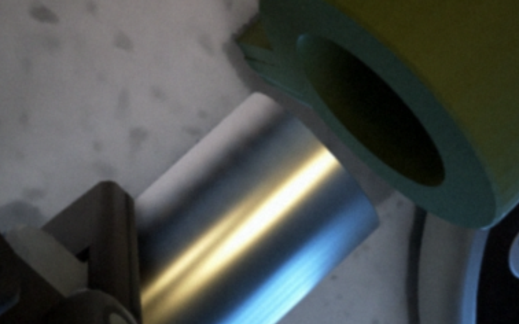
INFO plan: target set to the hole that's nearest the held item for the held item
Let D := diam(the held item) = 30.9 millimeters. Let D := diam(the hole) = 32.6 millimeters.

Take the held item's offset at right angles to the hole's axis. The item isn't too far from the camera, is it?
Yes, it is.

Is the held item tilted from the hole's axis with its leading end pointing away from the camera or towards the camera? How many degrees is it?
0 degrees

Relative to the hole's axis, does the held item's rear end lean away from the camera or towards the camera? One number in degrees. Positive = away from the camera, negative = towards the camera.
0

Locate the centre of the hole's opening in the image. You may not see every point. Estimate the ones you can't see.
[366, 112]

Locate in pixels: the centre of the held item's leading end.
[314, 160]

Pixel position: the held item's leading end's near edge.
[328, 147]

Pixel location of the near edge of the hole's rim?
[392, 88]

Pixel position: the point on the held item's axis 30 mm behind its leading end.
[183, 280]

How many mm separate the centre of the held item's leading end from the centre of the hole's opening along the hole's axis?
10.4 mm

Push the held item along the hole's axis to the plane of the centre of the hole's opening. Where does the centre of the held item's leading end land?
[357, 119]

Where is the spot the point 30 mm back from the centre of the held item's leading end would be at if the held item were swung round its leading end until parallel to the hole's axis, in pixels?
[184, 280]

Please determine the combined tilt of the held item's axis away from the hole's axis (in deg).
0 degrees
